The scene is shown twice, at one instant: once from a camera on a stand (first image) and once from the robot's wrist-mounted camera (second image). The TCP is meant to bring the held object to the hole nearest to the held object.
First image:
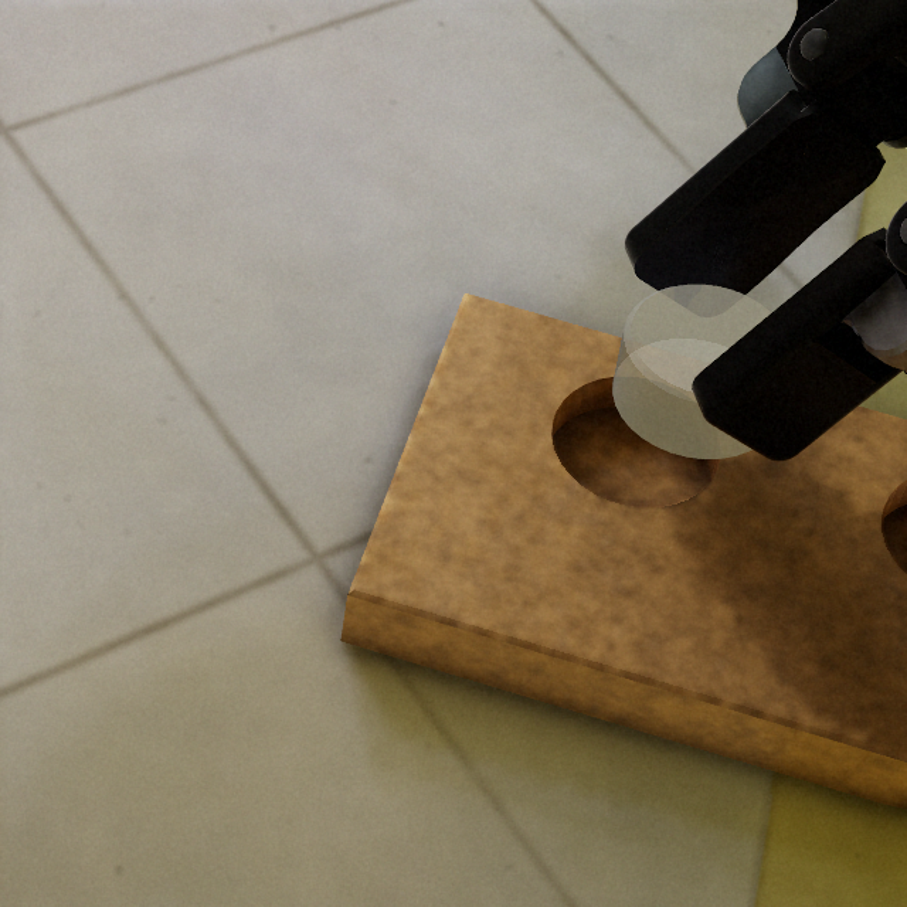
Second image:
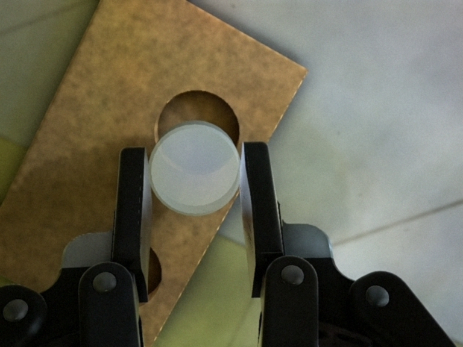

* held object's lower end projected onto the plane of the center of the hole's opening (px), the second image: [197, 158]
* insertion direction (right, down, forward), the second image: [0.00, -0.20, 0.98]
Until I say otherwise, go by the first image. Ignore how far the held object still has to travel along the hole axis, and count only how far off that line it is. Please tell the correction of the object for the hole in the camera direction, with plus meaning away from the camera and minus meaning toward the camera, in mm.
-3.9 mm
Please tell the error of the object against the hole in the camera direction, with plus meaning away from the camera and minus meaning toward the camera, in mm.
+3.9 mm
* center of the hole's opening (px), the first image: [636, 440]
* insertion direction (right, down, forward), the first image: [-0.12, 0.64, 0.76]
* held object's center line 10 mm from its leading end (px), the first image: [706, 352]
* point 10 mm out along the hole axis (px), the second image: [194, 137]
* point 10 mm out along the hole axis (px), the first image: [647, 400]
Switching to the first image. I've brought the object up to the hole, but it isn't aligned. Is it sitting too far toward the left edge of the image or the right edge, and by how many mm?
The right edge, 7.3 mm
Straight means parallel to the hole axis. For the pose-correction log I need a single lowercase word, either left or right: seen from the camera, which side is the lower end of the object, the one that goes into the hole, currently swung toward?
right
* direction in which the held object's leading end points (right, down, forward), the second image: [-0.06, -0.19, 0.98]
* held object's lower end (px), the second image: [195, 163]
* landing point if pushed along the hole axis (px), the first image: [684, 435]
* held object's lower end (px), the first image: [696, 397]
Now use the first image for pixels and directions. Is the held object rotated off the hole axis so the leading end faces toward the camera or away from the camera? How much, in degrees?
3 deg toward
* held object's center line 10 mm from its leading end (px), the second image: [195, 169]
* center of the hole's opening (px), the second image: [197, 133]
